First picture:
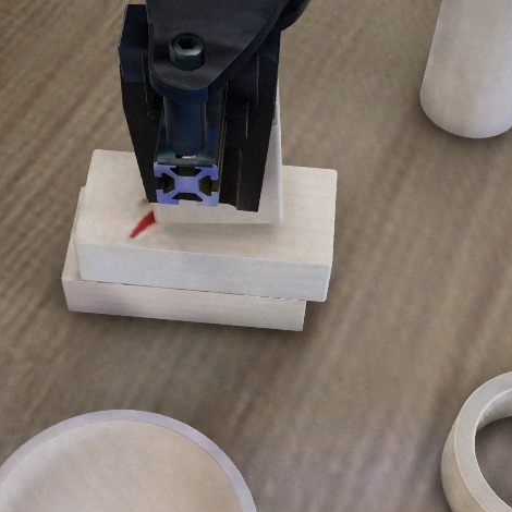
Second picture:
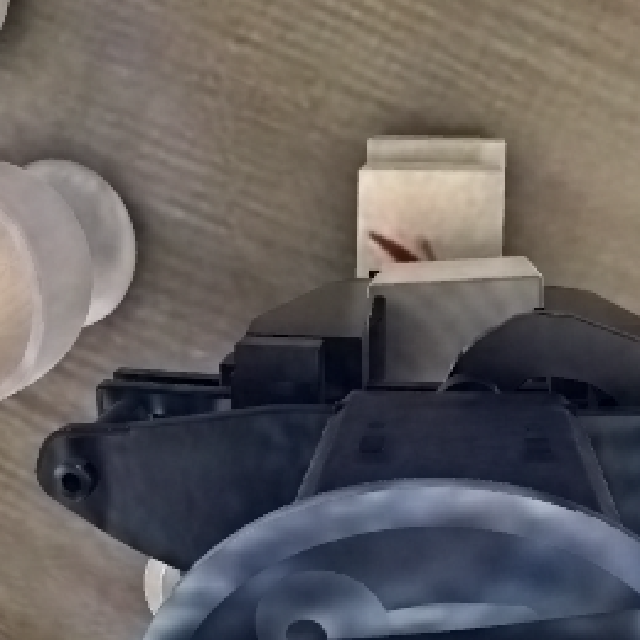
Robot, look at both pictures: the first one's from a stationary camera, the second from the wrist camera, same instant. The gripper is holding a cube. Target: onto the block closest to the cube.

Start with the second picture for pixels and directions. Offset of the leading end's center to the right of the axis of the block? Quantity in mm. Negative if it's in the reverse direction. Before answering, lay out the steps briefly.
Leading end at (454, 333), block at (427, 317)
Gap along the axis ≈ 3.5 mm
Pushed straight on, it lands at (454, 328)
Its miss has a component of 27.1 px right
Scale that way ≈ 5.0 px/mm
Offset = 27.1 / 5.0 = 5.4 mm
So: 5.4
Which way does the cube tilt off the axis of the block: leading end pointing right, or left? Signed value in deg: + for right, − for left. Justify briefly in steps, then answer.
Leading end at (454, 333)
20 mm back along its center line: (453, 354)
If it were straight, that would be at (453, 363)
The difference has a component of 0.2 px right
At about 5.72 px/mm, that's 0.2 / 5.72 = 0.0 mm
Its tail end leans asin(0.0 / 20) = 0° that way
So: 0
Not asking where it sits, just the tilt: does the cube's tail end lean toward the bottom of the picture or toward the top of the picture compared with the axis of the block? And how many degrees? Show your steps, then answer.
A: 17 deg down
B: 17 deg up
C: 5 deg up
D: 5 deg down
Leading end at (454, 333)
20 mm back along its center line: (453, 354)
If it were straight, that would be at (453, 363)
The difference has a component of 9.3 px toward the top of the picture
At about 5.41 px/mm, that's 9.3 / 5.41 = 1.7 mm
Its tail end leans asin(1.7 / 20) = 5° that way, so its leading end points toward the bottom of the picture
So: C
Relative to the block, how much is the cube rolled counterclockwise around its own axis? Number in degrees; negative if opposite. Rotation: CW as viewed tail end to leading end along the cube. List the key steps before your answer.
Across its leading end, its midline runs from (381, 333) to (527, 331)
Matched to the block, that would run from (381, 330) to (527, 335)
So it's rolled about 3° counterclockwise
So: 3
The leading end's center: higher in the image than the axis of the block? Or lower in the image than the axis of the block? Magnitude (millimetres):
2.3 mm lower
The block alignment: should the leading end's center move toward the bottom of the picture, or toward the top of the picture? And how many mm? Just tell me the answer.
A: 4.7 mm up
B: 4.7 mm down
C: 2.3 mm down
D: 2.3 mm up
D
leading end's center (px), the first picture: (219, 177)
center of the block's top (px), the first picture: (208, 204)
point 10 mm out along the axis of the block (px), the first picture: (208, 176)
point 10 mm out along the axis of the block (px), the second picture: (425, 330)
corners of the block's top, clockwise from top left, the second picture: (357, 165), (506, 171), (493, 457), (353, 451)
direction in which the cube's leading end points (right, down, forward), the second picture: [0.01, 0.04, 1.00]
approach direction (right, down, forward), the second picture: [0.01, -0.05, 1.00]
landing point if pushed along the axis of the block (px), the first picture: (219, 186)
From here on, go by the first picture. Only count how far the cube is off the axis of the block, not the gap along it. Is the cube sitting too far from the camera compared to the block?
Yes
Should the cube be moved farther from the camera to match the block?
No
